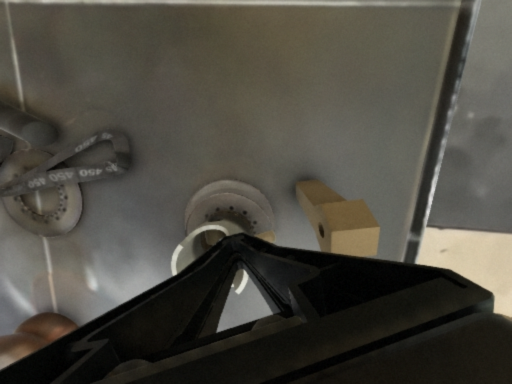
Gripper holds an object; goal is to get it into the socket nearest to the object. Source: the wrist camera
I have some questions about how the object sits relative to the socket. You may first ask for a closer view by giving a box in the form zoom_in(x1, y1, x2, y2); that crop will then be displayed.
zoom_in(240, 190, 340, 290)
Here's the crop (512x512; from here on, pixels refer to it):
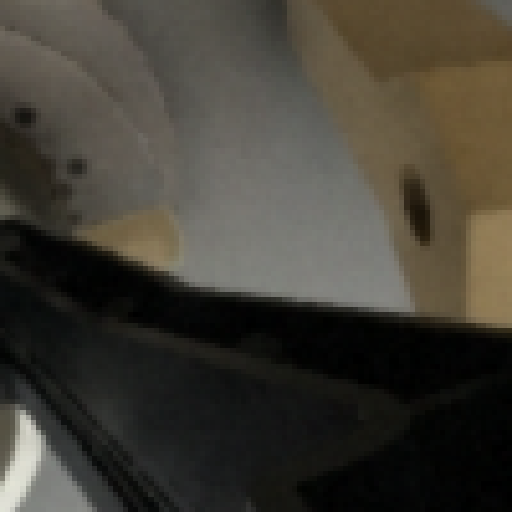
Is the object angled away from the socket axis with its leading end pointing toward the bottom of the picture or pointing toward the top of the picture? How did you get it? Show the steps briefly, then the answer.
Leading end at [174, 235]
10 mm back along its center line: [93, 261]
If it were straight, that would be at [89, 243]
The difference has a component of 17.8 px toward the bottom of the picture
At about 9.08 px/mm, that's 17.8 / 9.08 = 2.0 mm
Its back end leans asin(2.0 / 10) = 12° that way, so its leading end points toward the top of the picture
So: Up
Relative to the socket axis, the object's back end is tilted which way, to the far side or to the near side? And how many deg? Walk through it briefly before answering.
If it were straight, the object would be seen about 90° from end-on
It's seen about 76° from end-on
Its back end leans 90 - 76 = 14° to the near side, so its leading end points to the far side
So: Near side, 14°
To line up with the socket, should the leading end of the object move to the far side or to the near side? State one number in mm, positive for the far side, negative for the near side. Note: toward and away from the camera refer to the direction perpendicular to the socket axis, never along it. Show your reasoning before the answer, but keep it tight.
Leading end at [174, 235], socket at [415, 203]
Gap along the axis ≈ 27.6 mm
Pushed straight in, it lands at [417, 209]
Its miss has a component of 1.1 px to the near side
Scale that way ≈ 2.57 px/mm
Offset = 1.1 / 2.57 = 0.4 mm
So: +0.4
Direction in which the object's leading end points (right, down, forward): [0.95, -0.24, 0.21]
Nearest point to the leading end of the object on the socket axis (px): [173, 229]
